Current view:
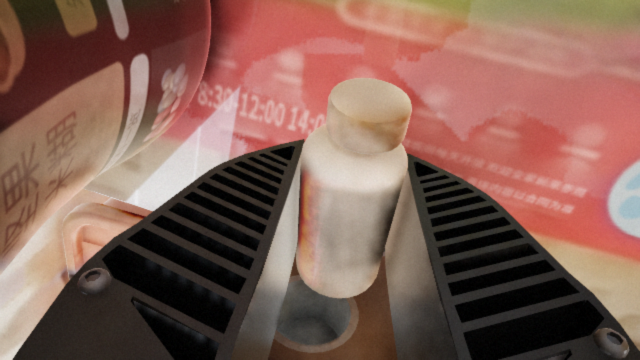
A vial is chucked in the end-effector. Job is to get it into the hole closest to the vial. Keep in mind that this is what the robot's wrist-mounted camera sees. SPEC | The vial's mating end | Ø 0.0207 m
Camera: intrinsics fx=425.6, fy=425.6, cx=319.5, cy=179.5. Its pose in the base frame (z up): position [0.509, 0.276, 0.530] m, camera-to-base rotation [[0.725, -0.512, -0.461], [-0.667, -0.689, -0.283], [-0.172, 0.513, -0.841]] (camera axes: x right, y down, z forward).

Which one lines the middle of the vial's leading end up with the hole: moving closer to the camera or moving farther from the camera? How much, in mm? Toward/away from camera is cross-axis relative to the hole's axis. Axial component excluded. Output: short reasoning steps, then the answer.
Leading end at (336, 265), hole at (310, 309)
Gap along the axis ≈ 14.8 mm
Pushed straight in, it lands at (330, 305)
Its miss has a component of 7.6 px farther from the camera
Scale that way ≈ 2.93 px/mm
Offset = 7.6 / 2.93 = 2.6 mm
Answer: Closer, 2.6 mm
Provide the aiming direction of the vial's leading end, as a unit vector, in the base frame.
[-0.74, -0.65, -0.19]
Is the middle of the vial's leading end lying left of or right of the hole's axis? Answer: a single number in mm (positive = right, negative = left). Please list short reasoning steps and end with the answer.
Leading end at (336, 265), hole at (310, 309)
Gap along the axis ≈ 14.8 mm
Pushed straight in, it lands at (330, 305)
Its miss has a component of 18.8 px right
Scale that way ≈ 3.74 px/mm
Offset = 18.8 / 3.74 = 5.0 mm
Answer: 5.0
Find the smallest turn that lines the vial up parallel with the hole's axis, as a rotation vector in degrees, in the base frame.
[-7, 8, 0]
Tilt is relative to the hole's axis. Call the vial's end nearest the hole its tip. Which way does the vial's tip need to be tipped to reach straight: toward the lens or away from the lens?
Toward the lens, by 11°.
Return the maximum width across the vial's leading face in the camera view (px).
81 px
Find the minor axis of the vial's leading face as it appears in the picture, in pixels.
67 px
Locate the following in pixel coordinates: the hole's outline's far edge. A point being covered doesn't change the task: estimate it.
(315, 280)
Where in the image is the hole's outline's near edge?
(304, 344)
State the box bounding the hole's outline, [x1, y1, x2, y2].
[269, 279, 350, 344]
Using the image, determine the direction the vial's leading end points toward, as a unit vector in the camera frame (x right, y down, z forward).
[-0.07, 0.73, 0.68]
